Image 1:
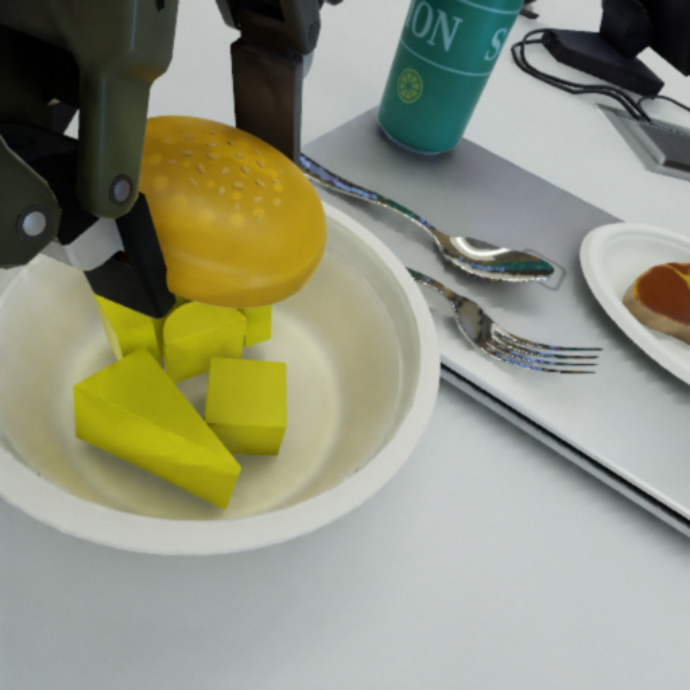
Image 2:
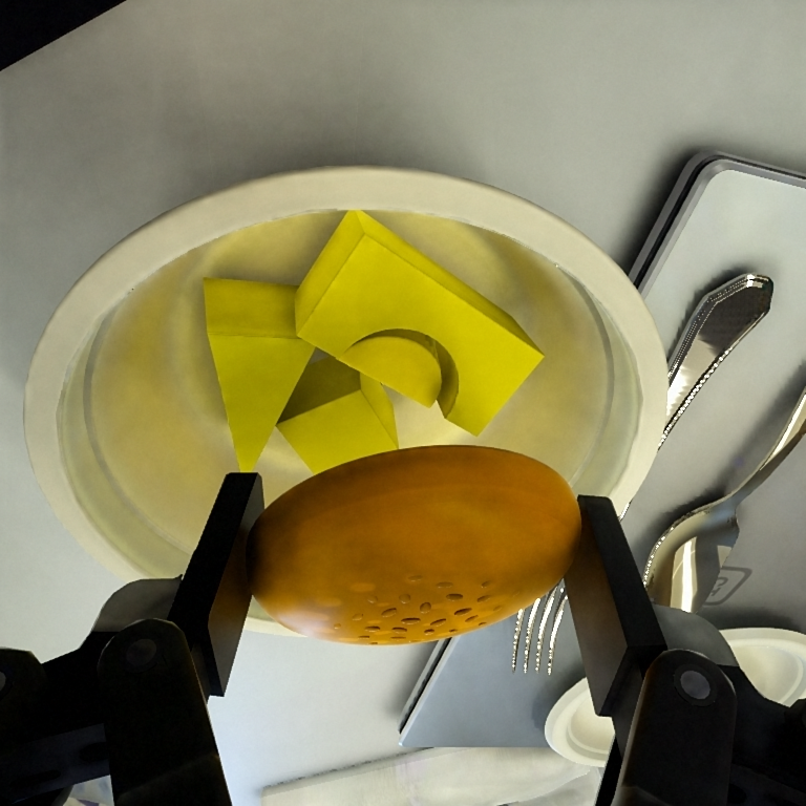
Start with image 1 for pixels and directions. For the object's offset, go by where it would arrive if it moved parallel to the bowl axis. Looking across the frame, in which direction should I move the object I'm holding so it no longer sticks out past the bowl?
To the right.
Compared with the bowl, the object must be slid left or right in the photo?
Right
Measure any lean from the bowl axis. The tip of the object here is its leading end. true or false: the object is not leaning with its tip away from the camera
false
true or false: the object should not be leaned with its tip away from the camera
true
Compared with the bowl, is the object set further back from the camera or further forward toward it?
Further back
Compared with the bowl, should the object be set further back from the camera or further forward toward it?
Further forward
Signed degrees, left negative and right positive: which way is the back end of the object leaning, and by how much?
+11°
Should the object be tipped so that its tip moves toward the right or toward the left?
Its tip should move toward the right.
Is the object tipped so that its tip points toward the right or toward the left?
Its tip points toward the left.
